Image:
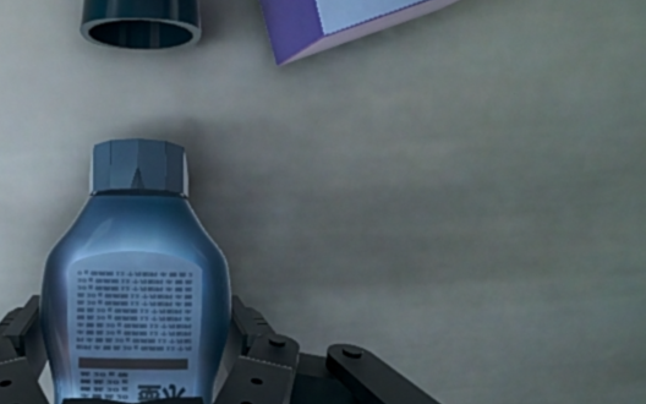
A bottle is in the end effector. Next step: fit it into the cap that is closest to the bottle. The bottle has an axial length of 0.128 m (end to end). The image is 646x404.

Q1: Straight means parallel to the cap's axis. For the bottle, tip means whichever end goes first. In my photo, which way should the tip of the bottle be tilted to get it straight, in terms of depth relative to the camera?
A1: Toward the camera
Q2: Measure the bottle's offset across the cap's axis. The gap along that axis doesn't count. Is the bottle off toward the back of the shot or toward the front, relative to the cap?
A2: Toward the back
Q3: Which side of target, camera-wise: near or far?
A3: Far.
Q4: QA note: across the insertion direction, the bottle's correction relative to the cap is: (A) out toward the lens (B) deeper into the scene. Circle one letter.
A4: A
